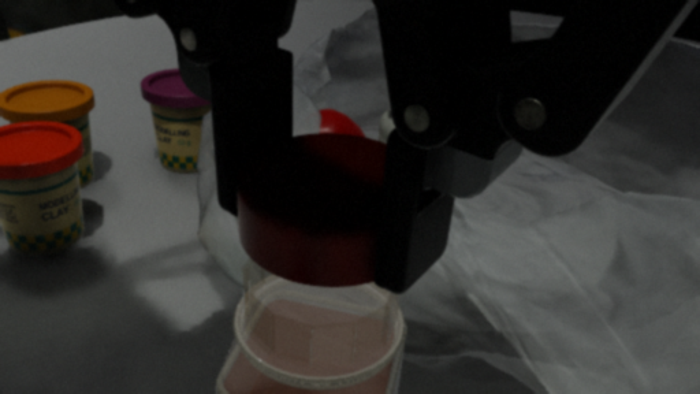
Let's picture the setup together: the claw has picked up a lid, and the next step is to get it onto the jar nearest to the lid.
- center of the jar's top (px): (321, 275)
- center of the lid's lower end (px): (330, 226)
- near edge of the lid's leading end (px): (328, 287)
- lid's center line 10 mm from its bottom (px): (332, 191)
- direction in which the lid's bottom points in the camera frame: [-0.05, 0.84, 0.55]
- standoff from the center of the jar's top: 8.9 mm
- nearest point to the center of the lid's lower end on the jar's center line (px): (323, 244)
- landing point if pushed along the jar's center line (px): (329, 256)
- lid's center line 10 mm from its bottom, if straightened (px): (332, 190)
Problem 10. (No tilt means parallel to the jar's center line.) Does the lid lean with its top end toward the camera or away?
toward
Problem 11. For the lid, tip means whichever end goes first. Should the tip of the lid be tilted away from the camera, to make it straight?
No
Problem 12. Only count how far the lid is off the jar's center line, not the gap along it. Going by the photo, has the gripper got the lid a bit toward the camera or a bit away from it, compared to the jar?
A bit away from the camera, 7.6 mm.
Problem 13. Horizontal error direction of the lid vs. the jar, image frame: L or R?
R
